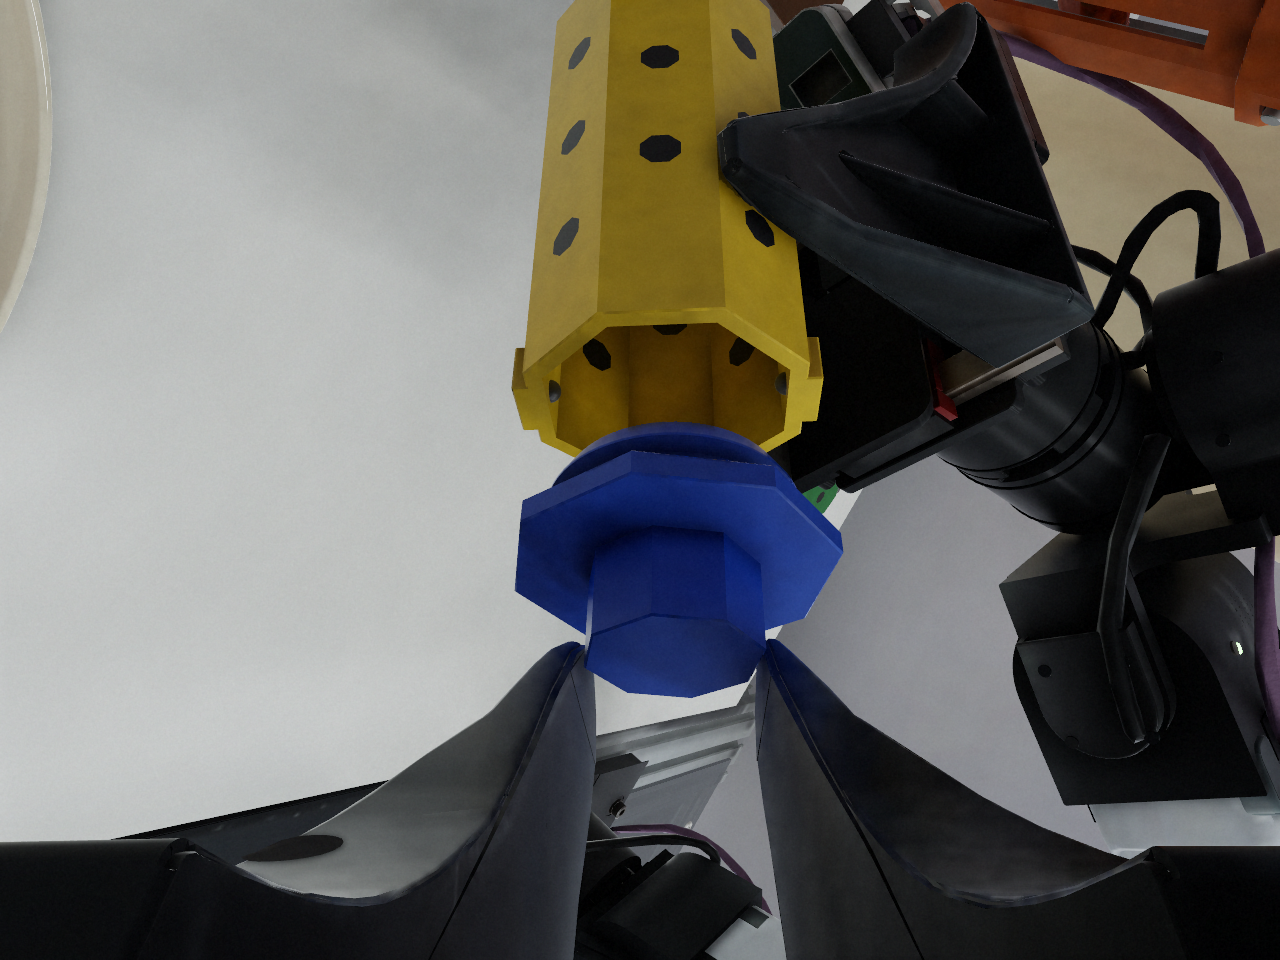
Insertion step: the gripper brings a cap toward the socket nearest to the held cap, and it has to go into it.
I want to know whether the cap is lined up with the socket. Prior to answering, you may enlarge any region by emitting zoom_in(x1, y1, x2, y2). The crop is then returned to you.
zoom_in(480, 280, 980, 780)
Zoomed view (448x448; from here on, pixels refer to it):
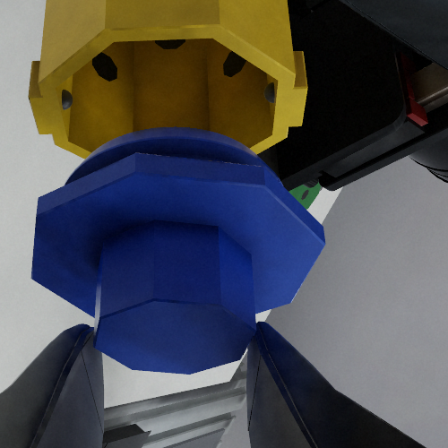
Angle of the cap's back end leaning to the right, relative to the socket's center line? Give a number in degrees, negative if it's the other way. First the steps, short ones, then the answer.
Leading end at [172, 190]
20 mm back along its center line: [173, 289]
If it were straight, that would be at [174, 294]
The difference has a component of 1.0 px to the left
At about 6.17 px/mm, that's 1.0 / 6.17 = 0.2 mm
Its back end leans asin(0.2 / 20) = 1° that way, so its leading end points to the right
Answer: -1
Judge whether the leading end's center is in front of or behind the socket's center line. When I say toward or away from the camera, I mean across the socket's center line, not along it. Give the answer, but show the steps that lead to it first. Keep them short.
Leading end at [172, 190], socket at [167, 112]
Gap along the axis ≈ 17.6 mm
Pushed straight in, it lands at [171, 110]
Its miss has a component of 2.3 px toward the viewer
Scale that way ≈ 3.26 px/mm
Offset = 2.3 / 3.26 = 0.7 mm
Answer: In front
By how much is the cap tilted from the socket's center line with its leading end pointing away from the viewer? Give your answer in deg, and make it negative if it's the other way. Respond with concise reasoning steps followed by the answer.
Leading end at [172, 190]
20 mm back along its center line: [173, 289]
If it were straight, that would be at [174, 294]
The difference has a component of 4.2 px toward the viewer
At about 2.66 px/mm, that's 4.2 / 2.66 = 1.6 mm
Its back end leans asin(1.6 / 20) = 5° that way, so its leading end points away from the viewer
Answer: 5
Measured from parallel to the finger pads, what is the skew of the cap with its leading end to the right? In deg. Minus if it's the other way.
1
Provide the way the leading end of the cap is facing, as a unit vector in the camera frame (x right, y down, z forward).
[0.02, -0.79, 0.61]
